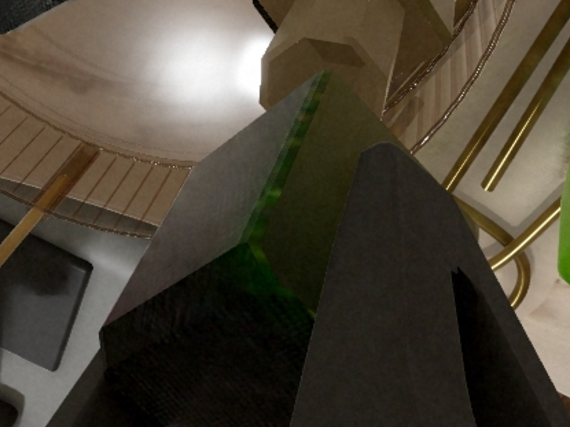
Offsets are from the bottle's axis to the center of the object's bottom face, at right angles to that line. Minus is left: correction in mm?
-6.8 mm
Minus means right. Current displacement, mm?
-6.8 mm
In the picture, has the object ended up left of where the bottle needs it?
No
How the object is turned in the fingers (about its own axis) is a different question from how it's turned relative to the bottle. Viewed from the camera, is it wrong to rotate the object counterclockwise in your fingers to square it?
Yes
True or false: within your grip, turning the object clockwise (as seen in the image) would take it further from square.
False
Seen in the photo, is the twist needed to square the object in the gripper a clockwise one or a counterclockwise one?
It's a clockwise twist.
